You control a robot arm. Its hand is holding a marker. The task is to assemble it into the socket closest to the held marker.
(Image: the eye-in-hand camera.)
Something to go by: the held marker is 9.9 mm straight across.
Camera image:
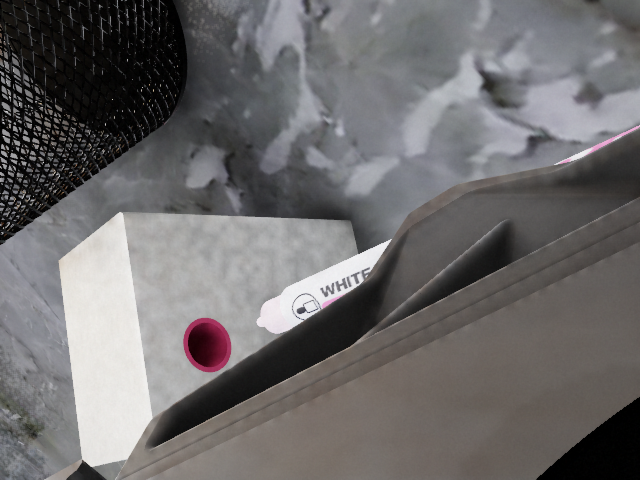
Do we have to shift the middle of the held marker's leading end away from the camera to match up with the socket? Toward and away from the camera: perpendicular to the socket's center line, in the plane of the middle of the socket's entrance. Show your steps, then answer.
Leading end at (258, 323), socket at (207, 344)
Gap along the axis ≈ 25.2 mm
Pushed straight in, it lands at (202, 346)
Its miss has a component of 5.5 px toward the camera
Scale that way ≈ 3.33 px/mm
Offset = 5.5 / 3.33 = 1.7 mm
Answer: Yes
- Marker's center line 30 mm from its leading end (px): (345, 287)
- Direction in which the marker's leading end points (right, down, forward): [-0.64, 0.33, 0.70]
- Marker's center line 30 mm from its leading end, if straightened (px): (343, 288)
